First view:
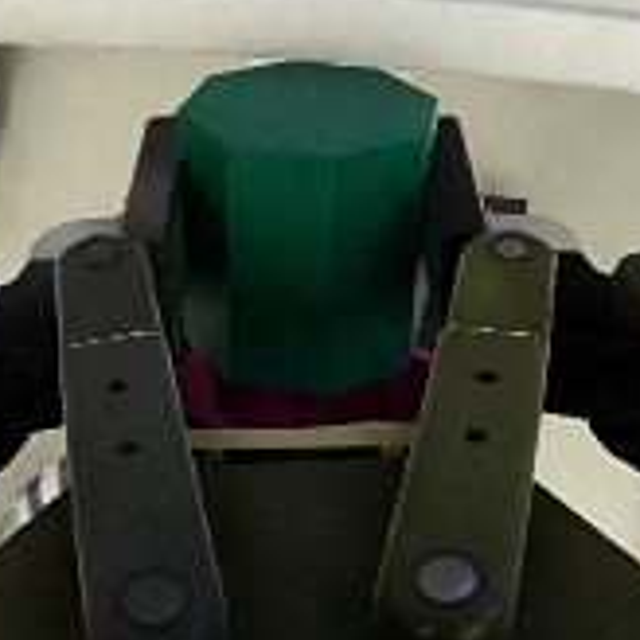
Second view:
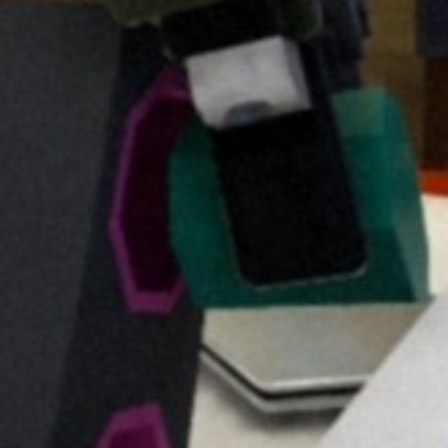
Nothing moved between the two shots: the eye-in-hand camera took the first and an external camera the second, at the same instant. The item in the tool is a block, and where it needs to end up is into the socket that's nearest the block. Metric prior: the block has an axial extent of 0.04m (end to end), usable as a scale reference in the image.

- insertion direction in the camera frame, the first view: [-0.02, 0.95, 0.32]
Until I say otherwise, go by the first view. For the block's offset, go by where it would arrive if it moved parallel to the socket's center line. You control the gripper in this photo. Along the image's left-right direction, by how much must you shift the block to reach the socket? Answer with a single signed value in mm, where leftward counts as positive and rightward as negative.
-2 mm
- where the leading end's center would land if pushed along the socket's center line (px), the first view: (304, 370)
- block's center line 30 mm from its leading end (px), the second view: (353, 198)
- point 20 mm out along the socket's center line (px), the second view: (262, 199)
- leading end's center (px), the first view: (305, 327)
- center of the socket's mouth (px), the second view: (169, 187)
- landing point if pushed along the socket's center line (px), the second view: (172, 206)
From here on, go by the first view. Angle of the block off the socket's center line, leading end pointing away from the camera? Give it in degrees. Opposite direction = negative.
+12
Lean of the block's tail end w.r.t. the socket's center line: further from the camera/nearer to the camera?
nearer
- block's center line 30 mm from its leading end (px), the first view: (308, 162)
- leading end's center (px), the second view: (207, 210)
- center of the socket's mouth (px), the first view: (316, 379)
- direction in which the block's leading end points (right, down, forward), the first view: [-0.02, 0.86, 0.51]
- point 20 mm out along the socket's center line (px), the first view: (319, 264)
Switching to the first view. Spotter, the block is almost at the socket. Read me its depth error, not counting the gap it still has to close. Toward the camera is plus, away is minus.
-4 mm
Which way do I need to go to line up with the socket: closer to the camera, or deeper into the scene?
Closer to the camera.
